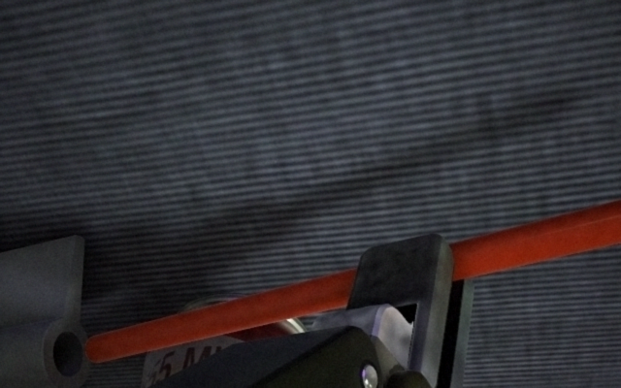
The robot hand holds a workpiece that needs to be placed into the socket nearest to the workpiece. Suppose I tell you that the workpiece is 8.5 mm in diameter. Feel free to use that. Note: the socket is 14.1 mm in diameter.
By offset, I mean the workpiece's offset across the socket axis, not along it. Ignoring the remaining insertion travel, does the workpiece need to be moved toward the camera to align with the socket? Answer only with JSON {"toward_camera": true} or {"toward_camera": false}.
{"toward_camera": true}
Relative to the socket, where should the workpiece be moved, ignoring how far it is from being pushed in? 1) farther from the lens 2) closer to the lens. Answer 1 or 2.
2
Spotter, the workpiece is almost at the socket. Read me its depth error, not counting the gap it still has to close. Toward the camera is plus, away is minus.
-2 mm
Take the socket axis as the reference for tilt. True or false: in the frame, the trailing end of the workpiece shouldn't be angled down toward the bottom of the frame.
False
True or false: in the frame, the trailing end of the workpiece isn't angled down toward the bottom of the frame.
True
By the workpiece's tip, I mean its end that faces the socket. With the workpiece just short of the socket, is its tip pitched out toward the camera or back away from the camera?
Back away from the camera
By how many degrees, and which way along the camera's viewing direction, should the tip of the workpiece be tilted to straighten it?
13° toward the camera
